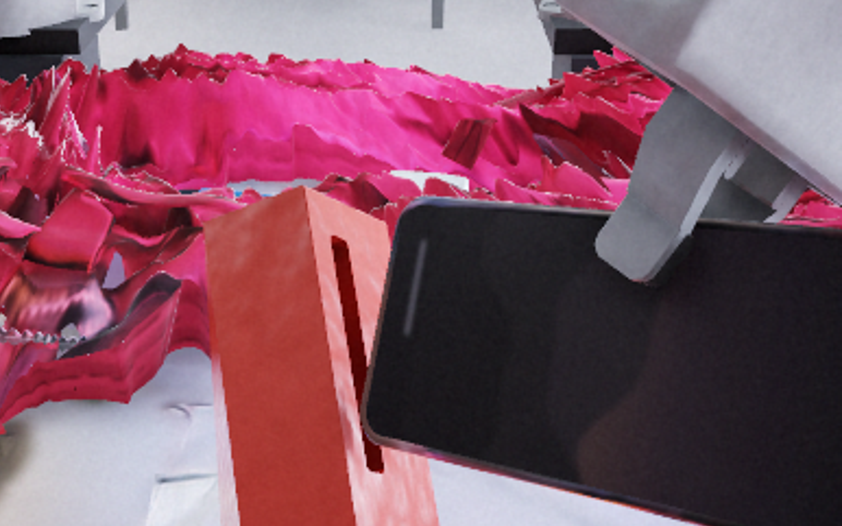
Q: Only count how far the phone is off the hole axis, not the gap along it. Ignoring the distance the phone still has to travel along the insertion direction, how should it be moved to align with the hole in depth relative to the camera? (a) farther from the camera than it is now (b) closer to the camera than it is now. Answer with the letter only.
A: a
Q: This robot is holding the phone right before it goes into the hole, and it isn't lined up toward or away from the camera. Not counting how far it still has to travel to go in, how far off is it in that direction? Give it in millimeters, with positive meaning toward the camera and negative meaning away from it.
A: +10.8 mm
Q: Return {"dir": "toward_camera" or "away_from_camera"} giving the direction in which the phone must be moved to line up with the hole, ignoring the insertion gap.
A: {"dir": "away_from_camera"}
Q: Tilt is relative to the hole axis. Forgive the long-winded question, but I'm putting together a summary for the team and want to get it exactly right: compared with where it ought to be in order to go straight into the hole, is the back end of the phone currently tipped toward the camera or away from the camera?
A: Toward
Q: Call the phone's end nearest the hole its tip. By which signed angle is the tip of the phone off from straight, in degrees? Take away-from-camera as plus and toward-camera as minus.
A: +11°
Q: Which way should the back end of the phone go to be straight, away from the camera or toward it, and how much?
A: Away from the camera, 11 degrees.
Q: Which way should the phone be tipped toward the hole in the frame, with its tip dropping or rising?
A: dropping
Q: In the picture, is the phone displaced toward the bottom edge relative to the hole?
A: No
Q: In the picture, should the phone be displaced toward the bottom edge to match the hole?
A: Yes
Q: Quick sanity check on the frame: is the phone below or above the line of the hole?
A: Above
